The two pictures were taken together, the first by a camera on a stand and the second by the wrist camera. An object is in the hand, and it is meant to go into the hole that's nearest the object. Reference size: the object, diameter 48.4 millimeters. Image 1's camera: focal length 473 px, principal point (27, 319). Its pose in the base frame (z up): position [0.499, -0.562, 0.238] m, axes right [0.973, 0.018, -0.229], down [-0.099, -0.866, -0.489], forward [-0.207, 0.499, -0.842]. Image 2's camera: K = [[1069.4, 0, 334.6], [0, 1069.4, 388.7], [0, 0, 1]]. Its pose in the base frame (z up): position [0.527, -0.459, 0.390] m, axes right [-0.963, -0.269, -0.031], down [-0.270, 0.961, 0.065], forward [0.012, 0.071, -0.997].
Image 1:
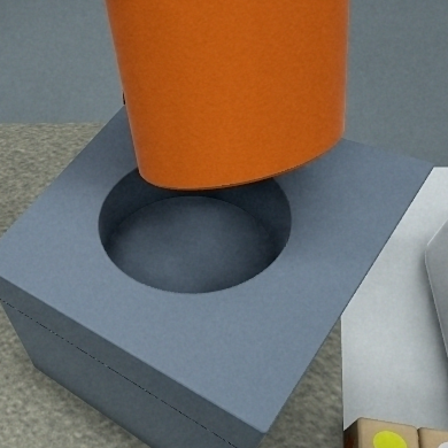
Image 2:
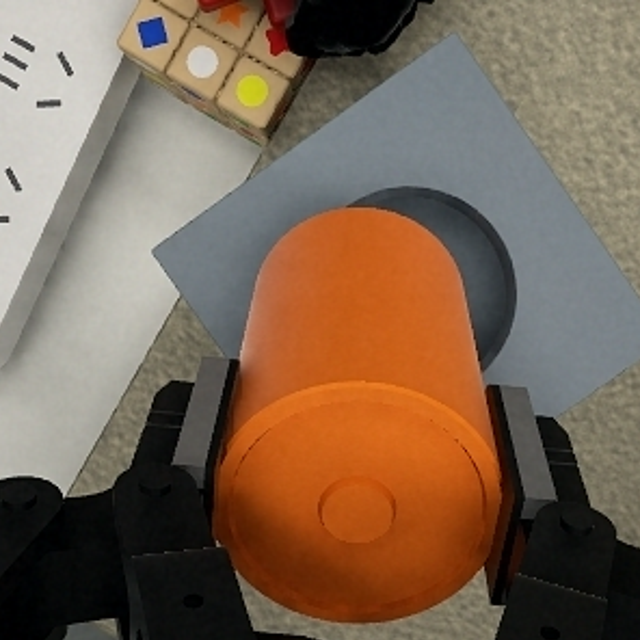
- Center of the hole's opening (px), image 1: (189, 216)
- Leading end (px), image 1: (233, 149)
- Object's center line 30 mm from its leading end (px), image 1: (221, 20)
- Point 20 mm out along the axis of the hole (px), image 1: (194, 163)
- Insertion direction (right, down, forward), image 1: [0.23, 0.49, 0.84]
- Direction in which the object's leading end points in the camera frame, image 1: [0.32, 0.79, 0.53]
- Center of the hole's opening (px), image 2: (408, 295)
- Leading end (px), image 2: (358, 306)
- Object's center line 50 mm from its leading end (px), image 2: (357, 417)
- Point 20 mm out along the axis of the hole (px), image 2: (411, 293)
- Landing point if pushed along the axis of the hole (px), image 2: (359, 307)
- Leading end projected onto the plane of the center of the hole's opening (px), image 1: (225, 194)
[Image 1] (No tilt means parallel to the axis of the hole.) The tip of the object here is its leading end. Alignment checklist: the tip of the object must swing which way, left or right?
left
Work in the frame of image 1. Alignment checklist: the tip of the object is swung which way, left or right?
right
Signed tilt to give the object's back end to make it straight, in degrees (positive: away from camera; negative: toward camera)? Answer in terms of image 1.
-22.1°
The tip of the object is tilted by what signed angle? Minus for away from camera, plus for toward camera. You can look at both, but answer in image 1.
+22.1°
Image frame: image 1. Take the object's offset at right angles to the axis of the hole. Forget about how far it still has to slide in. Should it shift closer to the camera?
Yes
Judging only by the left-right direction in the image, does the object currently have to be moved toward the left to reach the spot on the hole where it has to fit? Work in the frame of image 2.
No
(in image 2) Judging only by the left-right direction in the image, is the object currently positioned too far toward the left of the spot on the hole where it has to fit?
Yes
